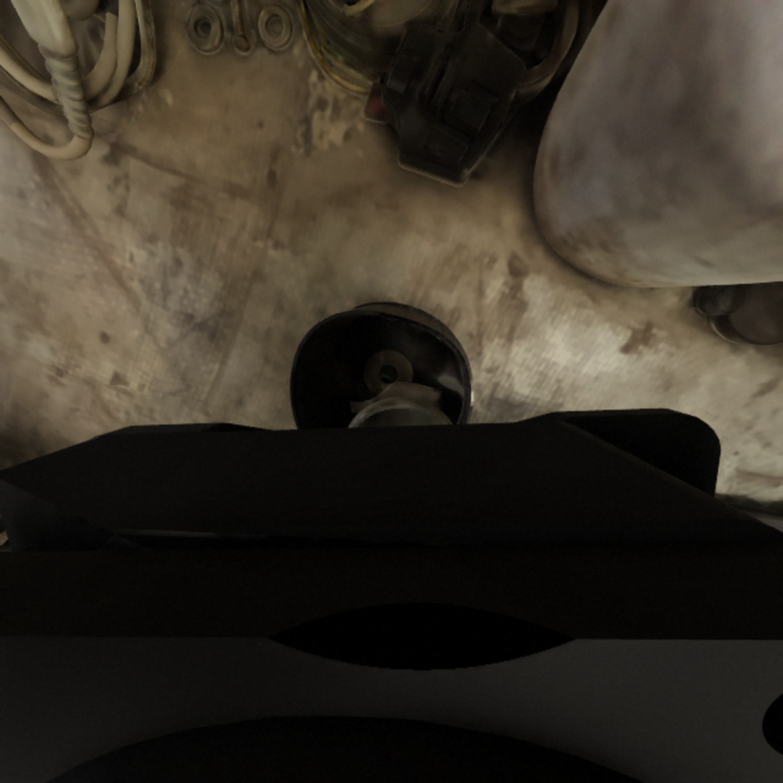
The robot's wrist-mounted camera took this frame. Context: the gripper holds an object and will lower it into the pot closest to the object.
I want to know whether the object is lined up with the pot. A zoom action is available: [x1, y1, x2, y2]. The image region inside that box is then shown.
[200, 230, 570, 600]
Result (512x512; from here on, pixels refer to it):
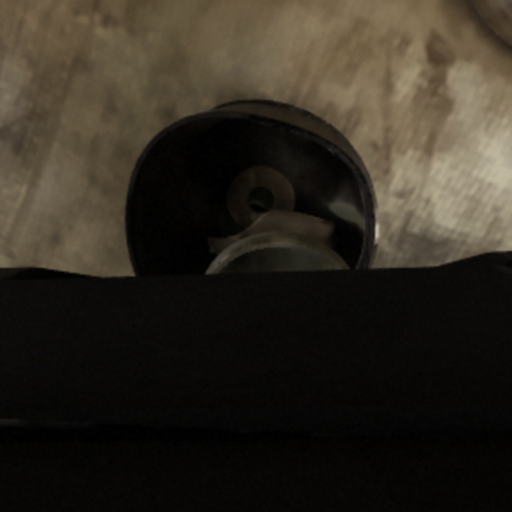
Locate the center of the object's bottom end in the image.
(278, 303)
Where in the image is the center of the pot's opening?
(243, 244)
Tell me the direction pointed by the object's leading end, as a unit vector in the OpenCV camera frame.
[0.06, -0.39, 0.92]
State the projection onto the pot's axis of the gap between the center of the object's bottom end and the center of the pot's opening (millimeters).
4.6
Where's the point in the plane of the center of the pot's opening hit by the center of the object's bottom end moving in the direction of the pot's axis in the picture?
(278, 296)
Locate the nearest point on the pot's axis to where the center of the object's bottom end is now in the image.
(241, 249)
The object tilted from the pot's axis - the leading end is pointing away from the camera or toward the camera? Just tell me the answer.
Toward
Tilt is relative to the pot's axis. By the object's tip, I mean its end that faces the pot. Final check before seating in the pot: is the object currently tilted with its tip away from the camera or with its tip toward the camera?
It is tilted with its tip 10° toward the camera.
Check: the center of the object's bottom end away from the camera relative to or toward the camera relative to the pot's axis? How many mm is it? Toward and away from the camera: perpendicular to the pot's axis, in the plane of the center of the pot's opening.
13.9 mm away
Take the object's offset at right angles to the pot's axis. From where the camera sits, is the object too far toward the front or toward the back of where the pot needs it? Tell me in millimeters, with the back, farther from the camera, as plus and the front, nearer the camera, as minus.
+13.9 mm
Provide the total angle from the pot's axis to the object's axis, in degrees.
10
